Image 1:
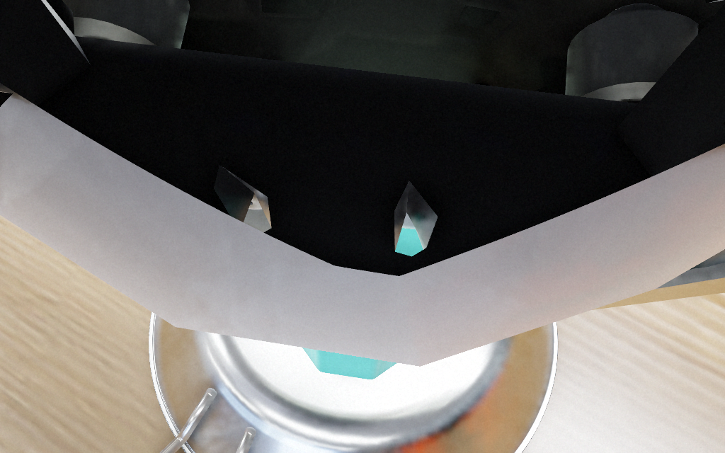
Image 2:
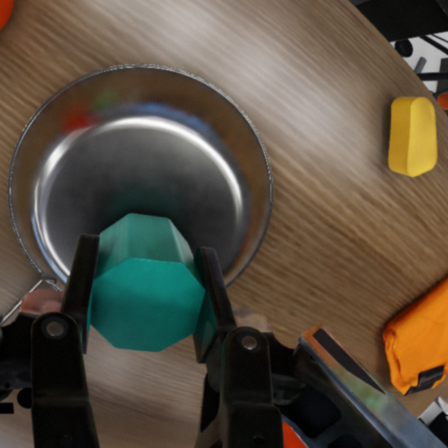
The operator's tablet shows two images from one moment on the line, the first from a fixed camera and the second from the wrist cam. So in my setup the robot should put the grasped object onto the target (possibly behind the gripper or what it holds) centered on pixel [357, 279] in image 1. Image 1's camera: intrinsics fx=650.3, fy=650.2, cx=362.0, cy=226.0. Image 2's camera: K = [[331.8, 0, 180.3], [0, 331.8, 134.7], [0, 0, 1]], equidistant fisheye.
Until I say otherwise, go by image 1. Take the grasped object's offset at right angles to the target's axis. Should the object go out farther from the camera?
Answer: Yes
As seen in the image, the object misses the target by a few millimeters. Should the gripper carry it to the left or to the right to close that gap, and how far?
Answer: To the left, 1 mm
